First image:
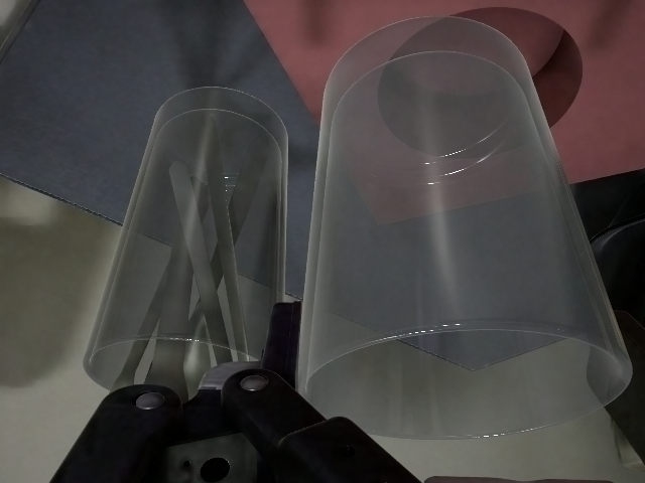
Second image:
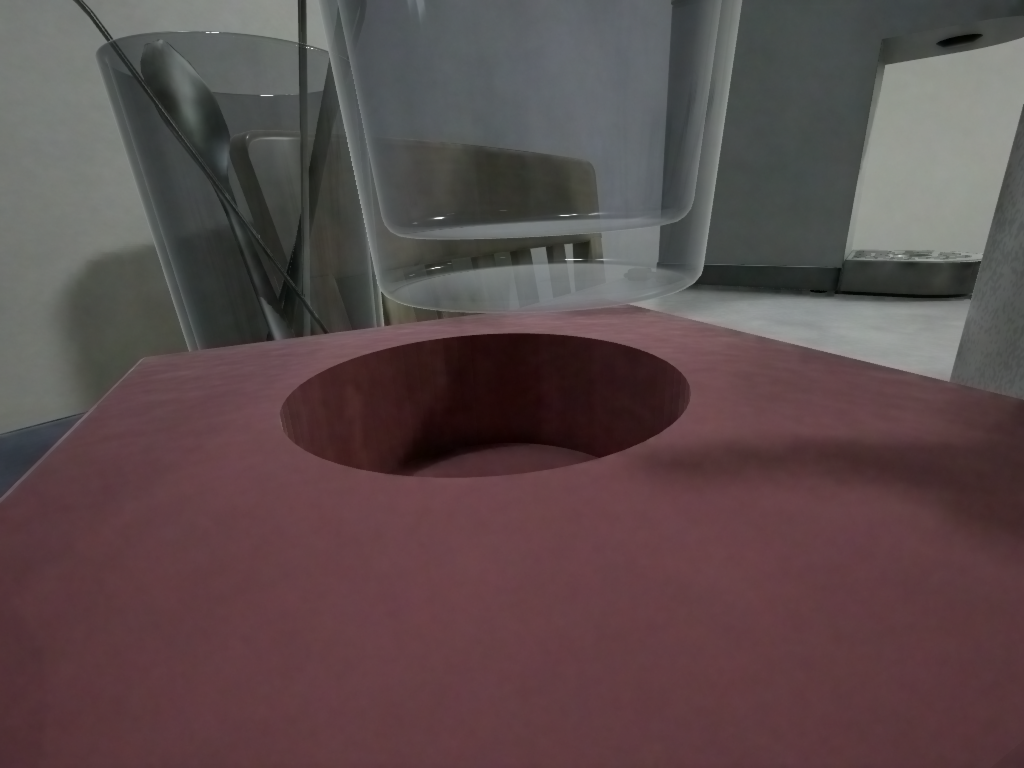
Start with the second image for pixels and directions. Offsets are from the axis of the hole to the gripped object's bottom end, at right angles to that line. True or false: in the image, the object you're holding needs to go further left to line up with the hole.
True

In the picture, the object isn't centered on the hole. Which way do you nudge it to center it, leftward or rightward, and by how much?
Leftward, 10.4 mm

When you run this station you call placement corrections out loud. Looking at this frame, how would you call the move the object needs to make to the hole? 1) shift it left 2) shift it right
1

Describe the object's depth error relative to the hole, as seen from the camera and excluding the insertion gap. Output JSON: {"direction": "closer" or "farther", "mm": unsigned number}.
{"direction": "farther", "mm": 20.7}

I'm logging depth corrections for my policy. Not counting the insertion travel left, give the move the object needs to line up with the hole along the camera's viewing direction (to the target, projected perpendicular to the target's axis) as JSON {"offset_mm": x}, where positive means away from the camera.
{"offset_mm": -20.7}
